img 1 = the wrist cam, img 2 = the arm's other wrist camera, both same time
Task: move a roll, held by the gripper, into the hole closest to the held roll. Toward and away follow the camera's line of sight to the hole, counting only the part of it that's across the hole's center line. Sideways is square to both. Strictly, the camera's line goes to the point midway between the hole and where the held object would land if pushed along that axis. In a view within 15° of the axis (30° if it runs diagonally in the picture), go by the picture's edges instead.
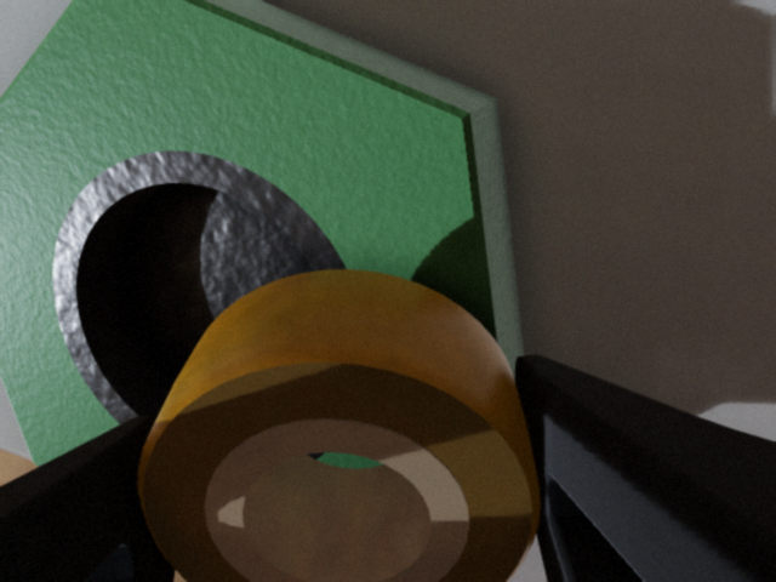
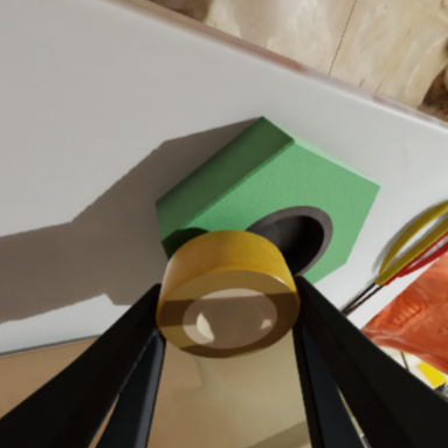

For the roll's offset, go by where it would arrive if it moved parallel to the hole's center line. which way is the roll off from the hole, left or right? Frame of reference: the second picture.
left
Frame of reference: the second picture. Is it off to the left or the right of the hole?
left
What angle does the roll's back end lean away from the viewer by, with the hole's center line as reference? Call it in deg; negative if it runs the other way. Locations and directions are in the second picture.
-14
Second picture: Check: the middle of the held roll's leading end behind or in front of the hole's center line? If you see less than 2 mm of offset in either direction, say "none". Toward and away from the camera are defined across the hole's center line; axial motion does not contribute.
In front
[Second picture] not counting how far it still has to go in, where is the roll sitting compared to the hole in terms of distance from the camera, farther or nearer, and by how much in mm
nearer, 16.5 mm
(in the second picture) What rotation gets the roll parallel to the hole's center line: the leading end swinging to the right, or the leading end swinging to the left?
Left
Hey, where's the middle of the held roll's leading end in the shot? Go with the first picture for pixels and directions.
(351,411)
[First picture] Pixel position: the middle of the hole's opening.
(200,329)
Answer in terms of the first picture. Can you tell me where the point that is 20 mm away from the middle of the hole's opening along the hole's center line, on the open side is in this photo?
(112,392)
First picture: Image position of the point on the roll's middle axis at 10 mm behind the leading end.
(344,466)
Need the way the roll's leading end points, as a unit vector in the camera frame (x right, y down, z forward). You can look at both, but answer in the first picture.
[0.04, -0.48, 0.88]
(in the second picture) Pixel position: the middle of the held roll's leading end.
(227,277)
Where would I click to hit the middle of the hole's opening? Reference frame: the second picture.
(279,256)
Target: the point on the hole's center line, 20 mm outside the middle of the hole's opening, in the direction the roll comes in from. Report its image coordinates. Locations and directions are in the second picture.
(303,293)
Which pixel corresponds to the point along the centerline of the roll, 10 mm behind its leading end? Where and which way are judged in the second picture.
(229,299)
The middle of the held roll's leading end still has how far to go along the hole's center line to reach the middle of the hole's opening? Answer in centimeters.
0.87 cm
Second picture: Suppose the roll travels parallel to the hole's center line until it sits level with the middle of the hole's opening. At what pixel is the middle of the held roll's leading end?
(220,260)
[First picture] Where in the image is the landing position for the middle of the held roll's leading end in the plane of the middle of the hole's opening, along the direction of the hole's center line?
(372,380)
